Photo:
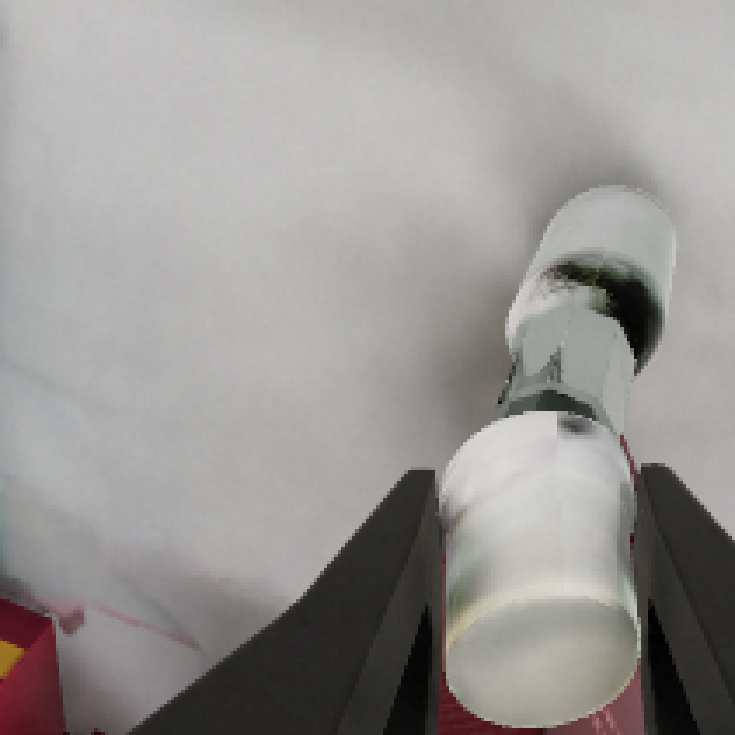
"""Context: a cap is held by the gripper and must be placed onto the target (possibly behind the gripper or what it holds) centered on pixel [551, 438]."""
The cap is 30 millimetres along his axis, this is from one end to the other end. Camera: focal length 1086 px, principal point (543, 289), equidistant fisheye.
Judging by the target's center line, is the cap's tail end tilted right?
yes
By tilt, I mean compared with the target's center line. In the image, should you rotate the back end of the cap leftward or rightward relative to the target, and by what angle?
Leftward, 10.9°
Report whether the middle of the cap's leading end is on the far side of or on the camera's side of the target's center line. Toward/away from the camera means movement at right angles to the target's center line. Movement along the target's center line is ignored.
camera's side
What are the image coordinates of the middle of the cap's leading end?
(534, 487)
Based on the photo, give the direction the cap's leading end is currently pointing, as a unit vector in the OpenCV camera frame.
[-0.03, -0.40, 0.92]
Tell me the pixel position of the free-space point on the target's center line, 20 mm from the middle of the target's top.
(523, 528)
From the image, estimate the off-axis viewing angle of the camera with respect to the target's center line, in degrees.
32.2°
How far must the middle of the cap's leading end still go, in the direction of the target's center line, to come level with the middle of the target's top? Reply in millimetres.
16.8 mm
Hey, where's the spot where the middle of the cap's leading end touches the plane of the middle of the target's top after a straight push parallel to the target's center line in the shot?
(557, 414)
